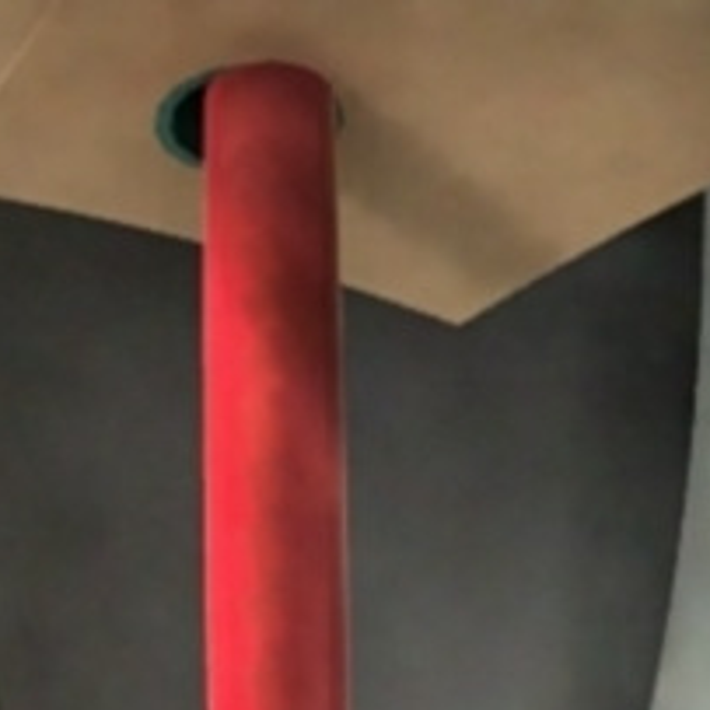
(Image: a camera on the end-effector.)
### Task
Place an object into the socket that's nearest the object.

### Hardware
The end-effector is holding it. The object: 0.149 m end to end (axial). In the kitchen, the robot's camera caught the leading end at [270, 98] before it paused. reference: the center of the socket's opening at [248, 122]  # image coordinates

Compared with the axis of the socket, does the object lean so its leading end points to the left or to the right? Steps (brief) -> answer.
Leading end at [270, 98]
30 mm back along its center line: [276, 391]
If it were straight, that would be at [291, 387]
The difference has a component of 16.0 px to the left
At about 14.43 px/mm, that's 16.0 / 14.43 = 1.1 mm
Its tail end leans asin(1.1 / 30) = 2° that way, so its leading end points to the right
Final answer: right
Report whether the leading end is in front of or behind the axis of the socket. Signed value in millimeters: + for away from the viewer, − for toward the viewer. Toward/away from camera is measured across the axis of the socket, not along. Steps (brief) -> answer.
Leading end at [270, 98], socket at [248, 122]
Gap along the axis ≈ 0.5 mm
Pushed straight in, it lands at [269, 94]
Its miss has a component of 26.5 px toward the viewer
Scale that way ≈ 7.45 px/mm
Offset = 26.5 / 7.45 = 3.6 mm
Final answer: -3.6
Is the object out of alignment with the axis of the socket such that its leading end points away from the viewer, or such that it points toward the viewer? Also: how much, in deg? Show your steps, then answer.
Leading end at [270, 98]
30 mm back along its center line: [276, 391]
If it were straight, that would be at [291, 387]
The difference has a component of 4.0 px away from the viewer
At about 6.63 px/mm, that's 4.0 / 6.63 = 0.6 mm
Its tail end leans asin(0.6 / 30) = 1° that way, so its leading end points toward the viewer
Final answer: 1° toward
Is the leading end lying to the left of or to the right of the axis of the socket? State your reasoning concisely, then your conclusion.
Leading end at [270, 98], socket at [248, 122]
Gap along the axis ≈ 0.5 mm
Pushed straight in, it lands at [269, 94]
Its miss has a component of 23.4 px to the right
Scale that way ≈ 12.84 px/mm
Offset = 23.4 / 12.84 = 1.8 mm
Final answer: right
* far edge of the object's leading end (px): [272, 135]
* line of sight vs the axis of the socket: 48°
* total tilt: 2°
